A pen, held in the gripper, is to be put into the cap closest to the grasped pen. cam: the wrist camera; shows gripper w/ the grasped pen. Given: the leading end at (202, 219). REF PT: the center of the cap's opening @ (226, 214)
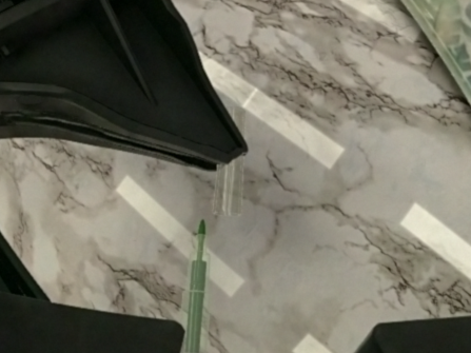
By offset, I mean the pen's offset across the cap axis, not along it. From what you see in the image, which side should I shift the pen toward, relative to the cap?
The right
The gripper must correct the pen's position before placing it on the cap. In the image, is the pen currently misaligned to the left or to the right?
To the left
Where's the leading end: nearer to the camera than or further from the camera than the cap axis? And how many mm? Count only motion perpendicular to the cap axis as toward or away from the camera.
Unclear from this view: probably between 7 mm nearer and 4 mm further. A closer look or another angle would help.
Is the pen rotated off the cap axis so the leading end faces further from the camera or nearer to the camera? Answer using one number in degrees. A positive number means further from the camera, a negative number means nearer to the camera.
10
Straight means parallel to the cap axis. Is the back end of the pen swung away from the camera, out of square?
No
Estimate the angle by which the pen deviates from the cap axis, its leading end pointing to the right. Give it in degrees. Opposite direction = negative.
-1
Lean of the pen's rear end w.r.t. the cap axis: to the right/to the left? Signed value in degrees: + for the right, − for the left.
1
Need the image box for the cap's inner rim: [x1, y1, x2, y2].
[215, 212, 238, 215]
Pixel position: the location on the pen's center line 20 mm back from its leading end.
(198, 272)
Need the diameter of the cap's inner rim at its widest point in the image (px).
23
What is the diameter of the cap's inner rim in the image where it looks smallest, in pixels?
3
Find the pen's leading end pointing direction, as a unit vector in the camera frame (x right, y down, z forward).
[0.08, -0.88, 0.46]
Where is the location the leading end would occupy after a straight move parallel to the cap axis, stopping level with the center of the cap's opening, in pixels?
(203, 212)
